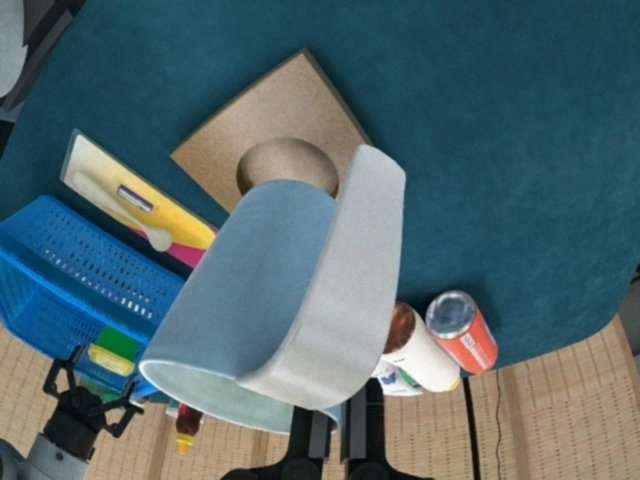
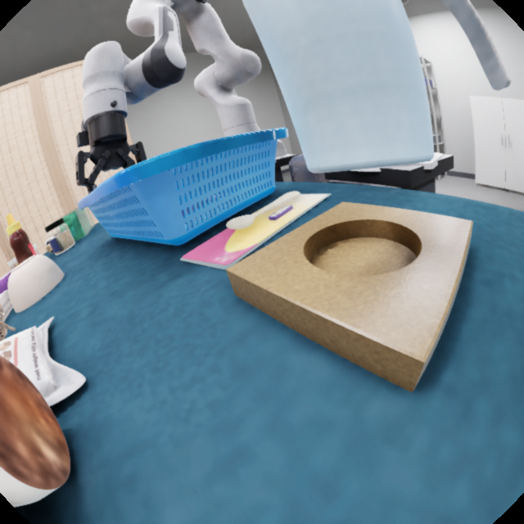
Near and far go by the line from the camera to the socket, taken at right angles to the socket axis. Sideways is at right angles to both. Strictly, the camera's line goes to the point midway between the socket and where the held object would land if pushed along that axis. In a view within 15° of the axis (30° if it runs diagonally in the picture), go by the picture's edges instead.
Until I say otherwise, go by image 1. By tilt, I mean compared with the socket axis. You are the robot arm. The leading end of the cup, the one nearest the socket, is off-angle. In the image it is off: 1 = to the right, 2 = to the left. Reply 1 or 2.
1
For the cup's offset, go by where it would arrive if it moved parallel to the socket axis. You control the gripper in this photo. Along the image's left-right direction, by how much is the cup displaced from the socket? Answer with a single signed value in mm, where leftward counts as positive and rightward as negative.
-8.7 mm
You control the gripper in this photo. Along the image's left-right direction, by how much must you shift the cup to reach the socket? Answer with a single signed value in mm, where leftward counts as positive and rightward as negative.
+8.7 mm
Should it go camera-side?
No.
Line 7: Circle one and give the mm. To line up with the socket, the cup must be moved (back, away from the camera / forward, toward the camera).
Back, away from the camera, 6.6 mm
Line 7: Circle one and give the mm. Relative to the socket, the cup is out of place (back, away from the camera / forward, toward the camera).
Forward, toward the camera, 6.6 mm
